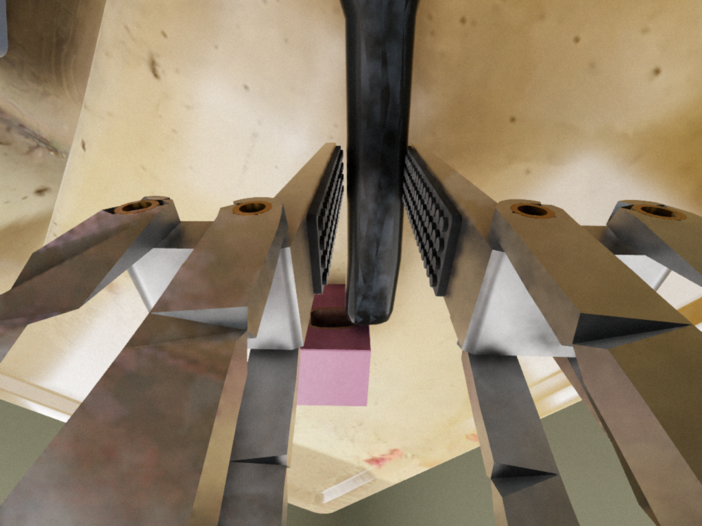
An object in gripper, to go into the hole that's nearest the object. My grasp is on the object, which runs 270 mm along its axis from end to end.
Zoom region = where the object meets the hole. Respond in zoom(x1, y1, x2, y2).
zoom(290, 130, 540, 380)
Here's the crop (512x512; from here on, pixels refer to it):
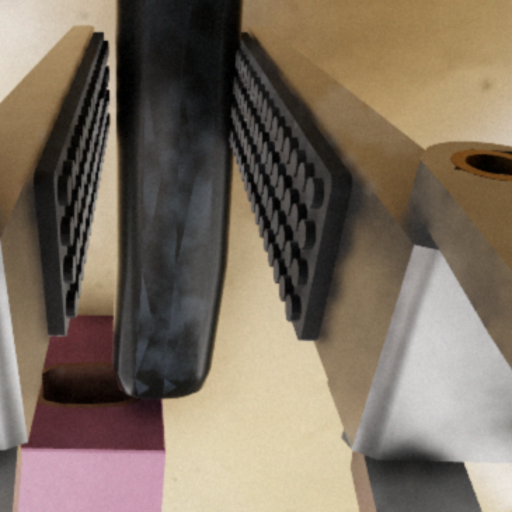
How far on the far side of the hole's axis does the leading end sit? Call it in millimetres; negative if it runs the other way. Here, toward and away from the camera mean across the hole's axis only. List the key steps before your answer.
Leading end at (160, 389), hole at (88, 383)
Gap along the axis ≈ 1.6 mm
Pushed straight in, it lands at (159, 393)
Its miss has a component of 8.4 px towards the camera
Scale that way ≈ 2.52 px/mm
Offset = 8.4 / 2.52 = 3.3 mm
Answer: -3.3
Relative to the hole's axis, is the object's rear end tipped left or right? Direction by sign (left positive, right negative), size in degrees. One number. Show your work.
Leading end at (160, 389)
50 mm back along its center line: (166, 221)
If it were straight, that would be at (170, 223)
The difference has a component of 3.7 px left
At about 4.43 px/mm, that's 3.7 / 4.43 = 0.8 mm
Its rear end leans asin(0.8 / 50) = 1° that way, so its leading end points right
Answer: 1
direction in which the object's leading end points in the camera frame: [0.00, 0.86, 0.51]
